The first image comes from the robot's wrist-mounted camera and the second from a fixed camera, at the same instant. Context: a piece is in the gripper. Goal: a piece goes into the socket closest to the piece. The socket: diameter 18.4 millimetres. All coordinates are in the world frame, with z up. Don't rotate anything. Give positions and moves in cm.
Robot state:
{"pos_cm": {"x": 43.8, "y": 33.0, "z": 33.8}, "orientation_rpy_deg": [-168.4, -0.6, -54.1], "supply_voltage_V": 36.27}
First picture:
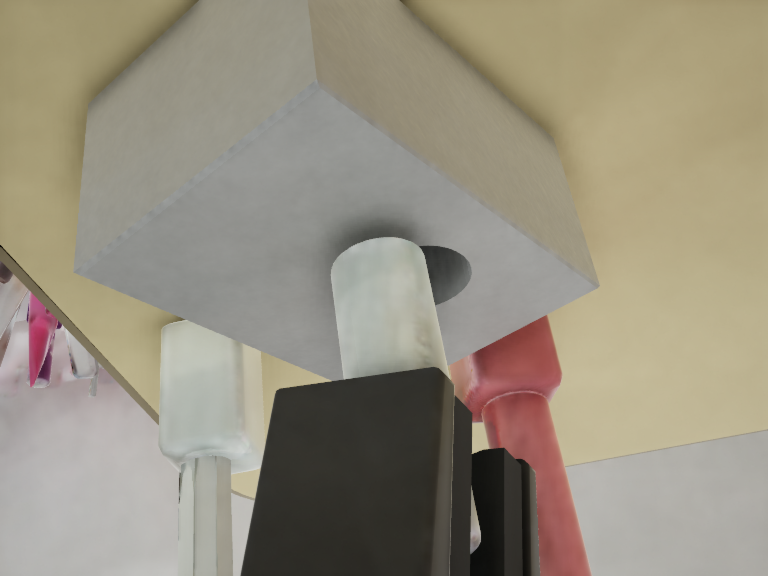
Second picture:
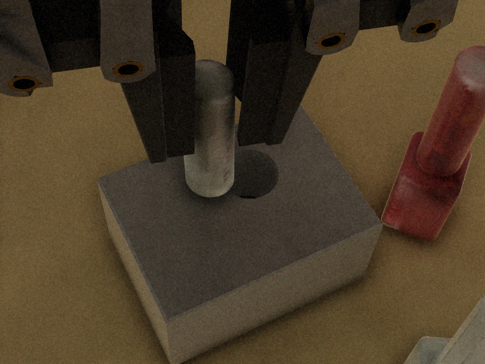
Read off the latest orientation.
[-168.4, -0.6, -54.1]
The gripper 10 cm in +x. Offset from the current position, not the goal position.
{"x": 10.0, "y": 0.0, "z": 0.0}
